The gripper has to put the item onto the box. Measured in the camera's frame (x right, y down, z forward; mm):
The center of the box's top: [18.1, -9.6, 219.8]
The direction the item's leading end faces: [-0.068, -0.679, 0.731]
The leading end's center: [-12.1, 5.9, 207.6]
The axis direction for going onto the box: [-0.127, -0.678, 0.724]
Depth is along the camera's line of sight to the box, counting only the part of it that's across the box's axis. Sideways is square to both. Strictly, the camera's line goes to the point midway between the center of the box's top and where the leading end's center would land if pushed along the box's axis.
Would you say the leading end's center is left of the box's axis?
yes

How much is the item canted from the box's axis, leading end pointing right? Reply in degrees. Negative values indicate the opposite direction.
3.3

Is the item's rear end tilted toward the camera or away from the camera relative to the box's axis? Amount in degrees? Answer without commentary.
0.8° toward
